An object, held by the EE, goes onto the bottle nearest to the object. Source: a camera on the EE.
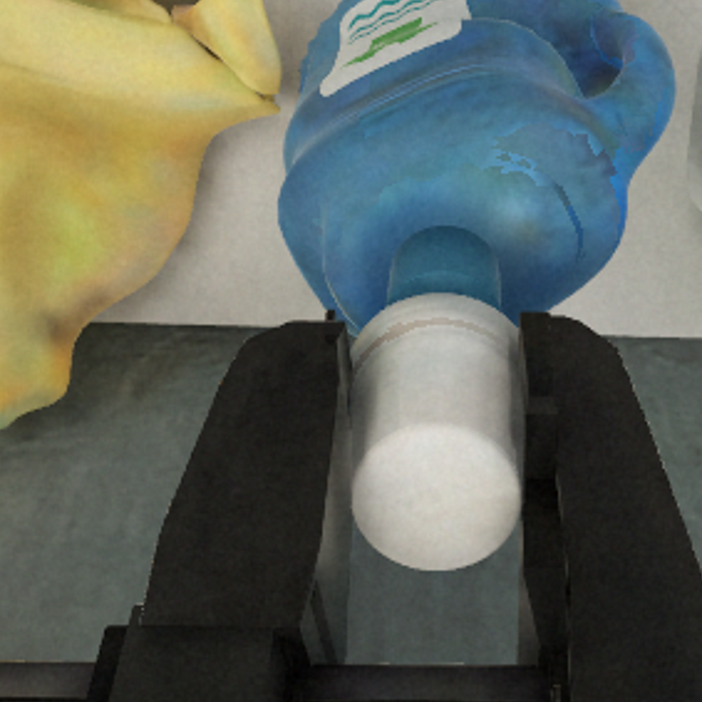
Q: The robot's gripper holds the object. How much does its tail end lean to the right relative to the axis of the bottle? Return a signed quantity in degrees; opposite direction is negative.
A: 0
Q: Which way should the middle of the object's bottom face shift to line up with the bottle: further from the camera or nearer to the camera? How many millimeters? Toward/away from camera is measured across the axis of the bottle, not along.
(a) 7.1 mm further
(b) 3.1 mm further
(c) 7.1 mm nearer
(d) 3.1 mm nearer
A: c
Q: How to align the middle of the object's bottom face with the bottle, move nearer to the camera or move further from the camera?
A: nearer
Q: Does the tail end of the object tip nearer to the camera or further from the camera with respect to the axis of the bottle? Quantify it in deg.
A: 4° nearer
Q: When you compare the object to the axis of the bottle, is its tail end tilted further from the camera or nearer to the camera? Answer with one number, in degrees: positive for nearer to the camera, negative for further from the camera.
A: 4
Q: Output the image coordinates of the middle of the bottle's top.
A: x=443, y=323
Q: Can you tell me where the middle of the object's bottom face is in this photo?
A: x=440, y=376
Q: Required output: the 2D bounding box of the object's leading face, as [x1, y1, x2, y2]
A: [345, 290, 535, 458]
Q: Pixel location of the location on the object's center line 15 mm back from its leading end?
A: x=438, y=449
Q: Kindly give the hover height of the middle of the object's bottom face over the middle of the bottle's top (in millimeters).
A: 1.5
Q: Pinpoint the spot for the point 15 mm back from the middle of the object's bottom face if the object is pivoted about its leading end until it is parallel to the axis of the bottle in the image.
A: x=437, y=456
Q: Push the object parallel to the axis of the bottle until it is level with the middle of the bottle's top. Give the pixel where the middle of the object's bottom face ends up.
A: x=440, y=369
